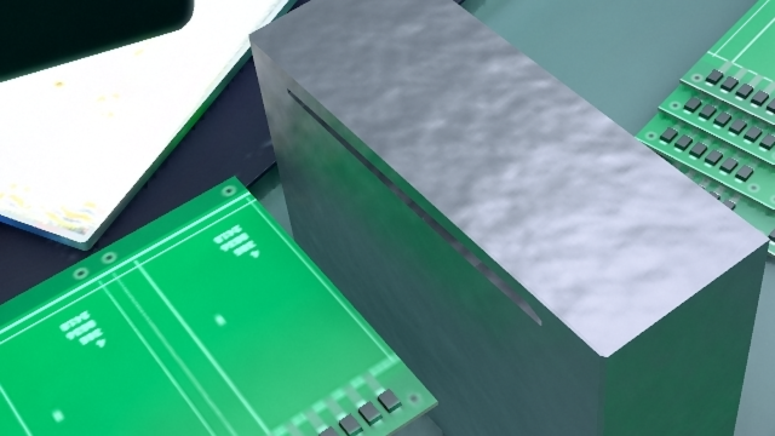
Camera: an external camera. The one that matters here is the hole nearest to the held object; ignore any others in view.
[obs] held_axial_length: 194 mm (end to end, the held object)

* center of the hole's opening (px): [403, 197]
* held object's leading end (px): [328, 280]
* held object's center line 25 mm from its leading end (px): [230, 339]

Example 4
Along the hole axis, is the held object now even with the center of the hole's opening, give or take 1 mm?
no
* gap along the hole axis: 11 mm
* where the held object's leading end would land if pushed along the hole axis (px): [368, 255]
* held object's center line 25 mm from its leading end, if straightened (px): [232, 341]
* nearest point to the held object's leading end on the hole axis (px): [358, 225]

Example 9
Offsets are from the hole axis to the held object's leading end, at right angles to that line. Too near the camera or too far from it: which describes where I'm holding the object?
Too far from it.

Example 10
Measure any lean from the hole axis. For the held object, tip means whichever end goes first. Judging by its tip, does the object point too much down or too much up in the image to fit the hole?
down

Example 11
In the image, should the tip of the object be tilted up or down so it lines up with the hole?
up

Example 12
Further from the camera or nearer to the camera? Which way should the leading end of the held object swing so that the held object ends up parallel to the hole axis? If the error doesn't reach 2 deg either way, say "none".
none
